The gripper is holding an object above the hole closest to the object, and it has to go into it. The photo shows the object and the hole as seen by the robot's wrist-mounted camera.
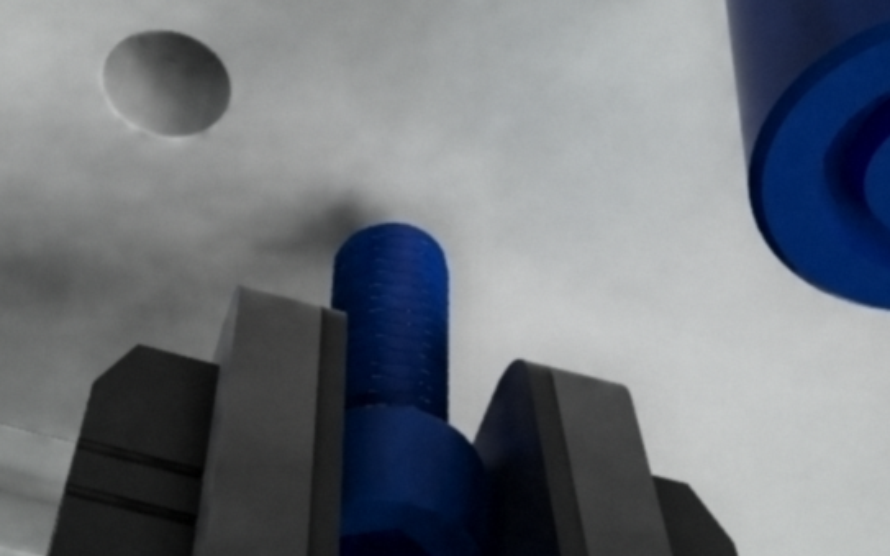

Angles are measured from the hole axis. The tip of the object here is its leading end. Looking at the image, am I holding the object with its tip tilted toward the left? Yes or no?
Yes

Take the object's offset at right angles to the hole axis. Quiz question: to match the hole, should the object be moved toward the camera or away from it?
Toward it

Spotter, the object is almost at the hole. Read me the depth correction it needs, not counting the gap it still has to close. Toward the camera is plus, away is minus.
+8 mm

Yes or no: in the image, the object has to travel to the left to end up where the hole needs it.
Yes
